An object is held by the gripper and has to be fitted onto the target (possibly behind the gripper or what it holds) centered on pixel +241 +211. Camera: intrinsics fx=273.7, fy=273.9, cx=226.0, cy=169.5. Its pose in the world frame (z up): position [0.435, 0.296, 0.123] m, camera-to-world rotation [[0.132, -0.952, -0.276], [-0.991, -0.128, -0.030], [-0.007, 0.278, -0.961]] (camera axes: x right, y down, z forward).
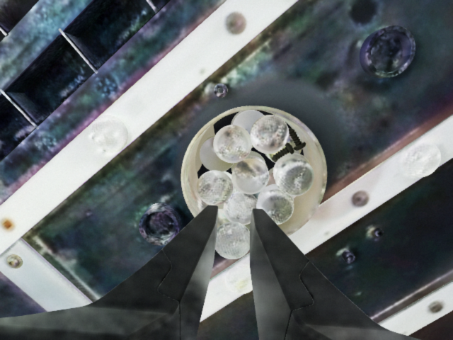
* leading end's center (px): [232, 239]
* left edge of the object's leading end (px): [212, 240]
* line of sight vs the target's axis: 25.0°
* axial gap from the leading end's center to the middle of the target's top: 8.2 mm
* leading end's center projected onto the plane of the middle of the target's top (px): [232, 229]

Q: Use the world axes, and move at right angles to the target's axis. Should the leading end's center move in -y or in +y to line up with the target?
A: -y

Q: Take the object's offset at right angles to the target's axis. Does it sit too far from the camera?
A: Yes.

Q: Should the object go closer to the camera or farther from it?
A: Closer

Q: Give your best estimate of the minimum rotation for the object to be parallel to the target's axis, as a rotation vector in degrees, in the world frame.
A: [1, -7, 0]

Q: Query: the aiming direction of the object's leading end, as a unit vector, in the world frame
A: [-0.11, -0.02, -0.99]

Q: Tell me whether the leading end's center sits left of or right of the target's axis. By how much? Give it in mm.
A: left, 4.7 mm

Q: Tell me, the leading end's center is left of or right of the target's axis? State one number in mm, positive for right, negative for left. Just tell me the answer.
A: -4.7

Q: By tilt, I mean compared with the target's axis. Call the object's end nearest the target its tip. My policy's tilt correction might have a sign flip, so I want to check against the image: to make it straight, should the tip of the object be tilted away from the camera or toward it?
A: The tip should be tilted toward the camera.

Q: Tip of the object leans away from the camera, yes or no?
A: Yes
